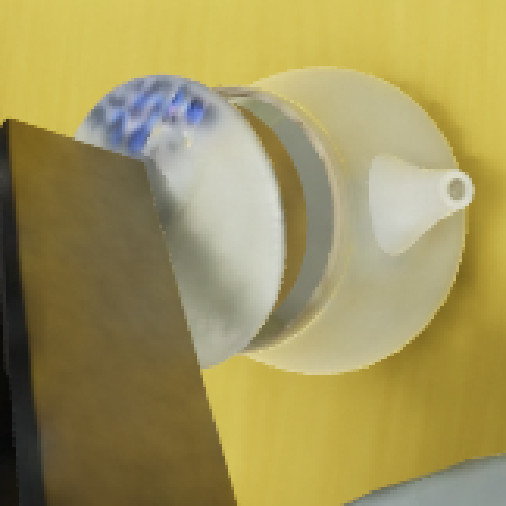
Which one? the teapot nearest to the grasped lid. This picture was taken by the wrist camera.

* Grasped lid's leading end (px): (209, 216)
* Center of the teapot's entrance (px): (218, 219)
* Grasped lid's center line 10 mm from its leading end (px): (179, 221)
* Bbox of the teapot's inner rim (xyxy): [119, 94, 332, 345]
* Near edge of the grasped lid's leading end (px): (309, 219)
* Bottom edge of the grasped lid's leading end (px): (216, 332)
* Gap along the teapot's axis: 7.5 mm
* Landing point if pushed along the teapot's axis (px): (227, 217)
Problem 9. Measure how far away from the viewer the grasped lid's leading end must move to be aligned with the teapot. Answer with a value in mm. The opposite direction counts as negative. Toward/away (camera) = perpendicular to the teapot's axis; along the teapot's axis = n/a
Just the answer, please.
2.6
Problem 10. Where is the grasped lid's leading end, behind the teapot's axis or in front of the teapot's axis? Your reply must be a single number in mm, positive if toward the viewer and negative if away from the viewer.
2.6
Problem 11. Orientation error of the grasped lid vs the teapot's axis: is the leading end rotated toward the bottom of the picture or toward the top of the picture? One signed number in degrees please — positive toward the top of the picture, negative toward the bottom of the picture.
7
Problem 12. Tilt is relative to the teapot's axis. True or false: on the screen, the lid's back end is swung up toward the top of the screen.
False
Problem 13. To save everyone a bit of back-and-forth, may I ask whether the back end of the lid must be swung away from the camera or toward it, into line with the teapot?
Toward
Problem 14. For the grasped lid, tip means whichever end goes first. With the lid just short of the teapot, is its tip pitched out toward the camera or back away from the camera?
Out toward the camera
